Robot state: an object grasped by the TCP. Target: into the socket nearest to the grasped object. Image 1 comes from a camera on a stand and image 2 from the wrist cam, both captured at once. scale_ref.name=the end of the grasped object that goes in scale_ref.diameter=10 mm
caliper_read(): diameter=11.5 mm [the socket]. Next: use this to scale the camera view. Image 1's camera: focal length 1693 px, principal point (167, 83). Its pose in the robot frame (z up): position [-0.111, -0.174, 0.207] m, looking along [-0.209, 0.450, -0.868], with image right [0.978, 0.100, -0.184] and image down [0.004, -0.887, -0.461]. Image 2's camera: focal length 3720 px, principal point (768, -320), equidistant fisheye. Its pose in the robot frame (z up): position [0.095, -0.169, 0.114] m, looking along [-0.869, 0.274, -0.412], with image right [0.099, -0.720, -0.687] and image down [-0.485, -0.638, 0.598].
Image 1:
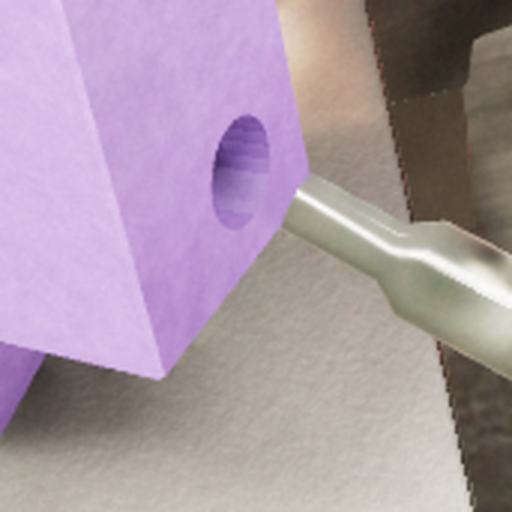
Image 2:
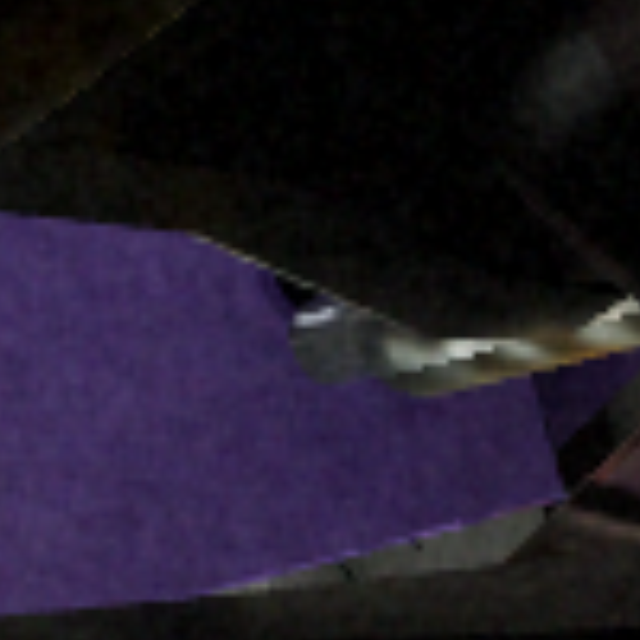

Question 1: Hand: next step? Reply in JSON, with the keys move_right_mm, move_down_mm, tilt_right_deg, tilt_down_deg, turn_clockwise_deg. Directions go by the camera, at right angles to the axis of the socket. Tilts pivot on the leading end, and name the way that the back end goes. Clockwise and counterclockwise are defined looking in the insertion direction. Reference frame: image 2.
{"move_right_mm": 0.4, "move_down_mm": -5.3, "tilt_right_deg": -25, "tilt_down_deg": 9, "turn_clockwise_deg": 0}
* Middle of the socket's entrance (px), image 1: (241, 172)
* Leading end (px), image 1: (296, 201)
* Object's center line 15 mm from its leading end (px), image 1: (439, 278)
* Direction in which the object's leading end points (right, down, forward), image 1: [-0.86, -0.46, 0.22]
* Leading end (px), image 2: (332, 340)
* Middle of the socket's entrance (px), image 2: (341, 255)
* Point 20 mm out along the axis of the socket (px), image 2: (336, 260)
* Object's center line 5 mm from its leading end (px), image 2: (365, 331)
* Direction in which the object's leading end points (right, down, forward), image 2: [-0.51, 0.27, 0.81]
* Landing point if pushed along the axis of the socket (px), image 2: (335, 335)
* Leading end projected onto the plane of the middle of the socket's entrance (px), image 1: (213, 187)
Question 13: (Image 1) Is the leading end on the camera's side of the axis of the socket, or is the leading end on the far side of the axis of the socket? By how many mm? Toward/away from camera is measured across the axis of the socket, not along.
Camera's side, 5.0 mm
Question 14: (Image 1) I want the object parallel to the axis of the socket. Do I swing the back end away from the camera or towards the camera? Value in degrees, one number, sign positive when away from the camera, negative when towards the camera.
-19
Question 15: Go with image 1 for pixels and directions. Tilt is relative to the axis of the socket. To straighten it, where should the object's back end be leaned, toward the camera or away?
It should be leaned toward the camera.
